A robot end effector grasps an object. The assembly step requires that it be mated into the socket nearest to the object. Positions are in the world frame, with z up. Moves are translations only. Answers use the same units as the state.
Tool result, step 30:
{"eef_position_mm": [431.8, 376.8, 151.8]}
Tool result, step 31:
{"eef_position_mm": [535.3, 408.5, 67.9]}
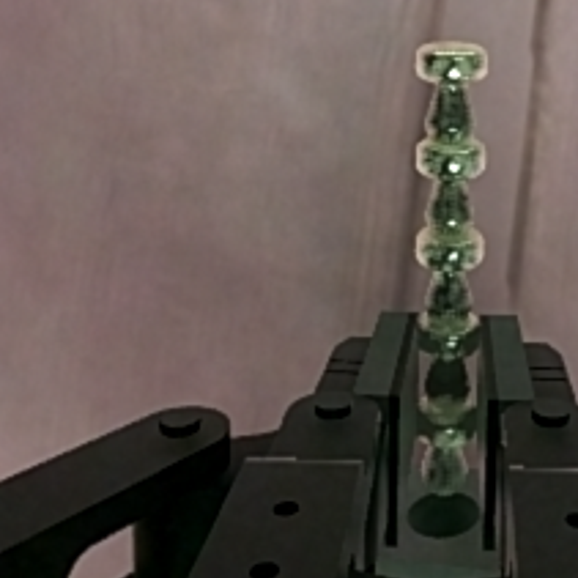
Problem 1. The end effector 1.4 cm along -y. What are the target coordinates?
[535.3, 394.5, 67.9]
